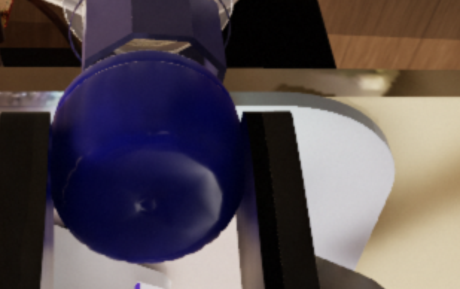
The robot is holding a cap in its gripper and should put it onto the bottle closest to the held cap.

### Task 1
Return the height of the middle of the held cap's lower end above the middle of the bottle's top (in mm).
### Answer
7
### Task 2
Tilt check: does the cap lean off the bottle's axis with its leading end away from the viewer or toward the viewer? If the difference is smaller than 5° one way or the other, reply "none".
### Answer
away
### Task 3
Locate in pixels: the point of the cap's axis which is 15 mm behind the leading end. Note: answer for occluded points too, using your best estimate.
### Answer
[148, 180]
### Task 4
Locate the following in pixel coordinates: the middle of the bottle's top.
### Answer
[152, 84]
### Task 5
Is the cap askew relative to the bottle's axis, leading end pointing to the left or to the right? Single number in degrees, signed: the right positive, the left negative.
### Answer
-0.8
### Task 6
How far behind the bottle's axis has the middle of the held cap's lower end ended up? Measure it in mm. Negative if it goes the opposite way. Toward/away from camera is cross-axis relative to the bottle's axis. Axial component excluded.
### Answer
2
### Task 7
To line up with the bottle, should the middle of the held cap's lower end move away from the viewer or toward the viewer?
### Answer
toward
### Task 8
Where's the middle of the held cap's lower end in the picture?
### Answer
[145, 123]
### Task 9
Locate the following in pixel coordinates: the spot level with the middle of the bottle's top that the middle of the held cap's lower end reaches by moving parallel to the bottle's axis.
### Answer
[144, 92]
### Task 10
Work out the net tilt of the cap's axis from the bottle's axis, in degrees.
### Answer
14.4
